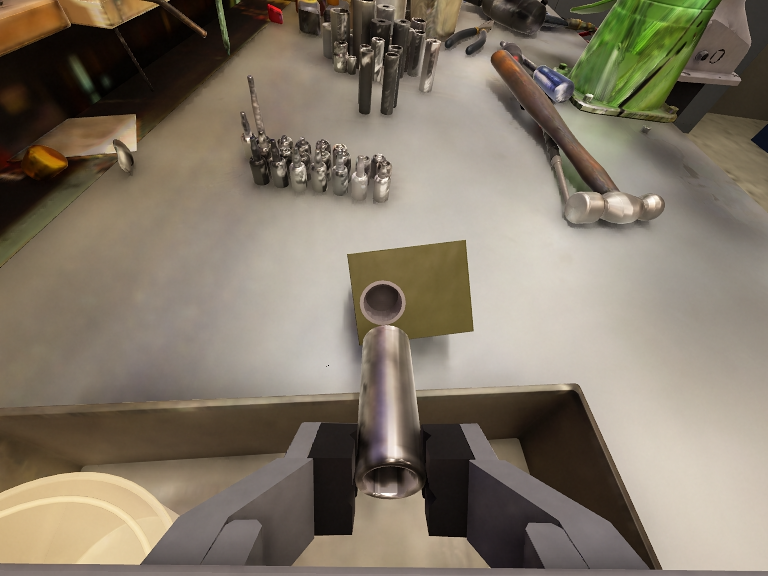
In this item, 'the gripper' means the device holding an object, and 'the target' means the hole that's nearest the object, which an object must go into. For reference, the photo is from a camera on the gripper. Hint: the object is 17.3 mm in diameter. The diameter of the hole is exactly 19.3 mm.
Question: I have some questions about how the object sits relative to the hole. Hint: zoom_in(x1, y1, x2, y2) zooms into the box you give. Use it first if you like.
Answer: zoom_in(220, 220, 540, 540)
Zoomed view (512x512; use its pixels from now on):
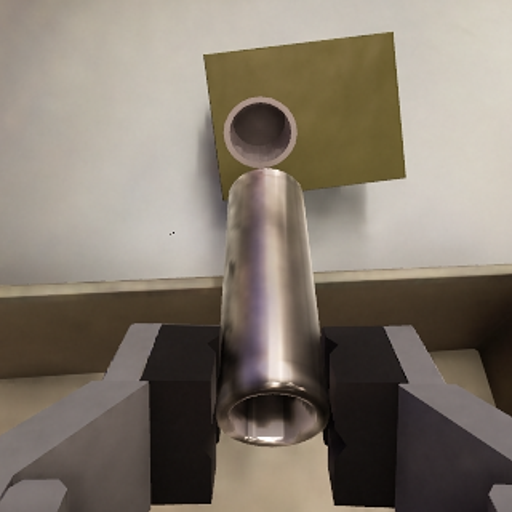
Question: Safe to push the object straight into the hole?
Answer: Not yet. Swing the object's back end 25° up in the image, pivoting on its leading end. Move the object 7.9 mm up in the image. Then push it straight in.
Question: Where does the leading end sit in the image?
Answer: (265, 195)
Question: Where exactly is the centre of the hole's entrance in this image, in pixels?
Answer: (260, 132)
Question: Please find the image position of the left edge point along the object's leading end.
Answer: (228, 195)
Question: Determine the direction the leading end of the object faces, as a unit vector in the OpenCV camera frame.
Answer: [-0.01, -0.53, 0.85]
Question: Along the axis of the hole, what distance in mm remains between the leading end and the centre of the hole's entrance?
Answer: Hard to tell from nearly end-on: probably 35 to 52 mm. A look from the side would help.
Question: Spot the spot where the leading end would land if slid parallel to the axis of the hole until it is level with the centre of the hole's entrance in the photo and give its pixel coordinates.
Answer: (261, 157)
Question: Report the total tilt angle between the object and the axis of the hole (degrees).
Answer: 25°
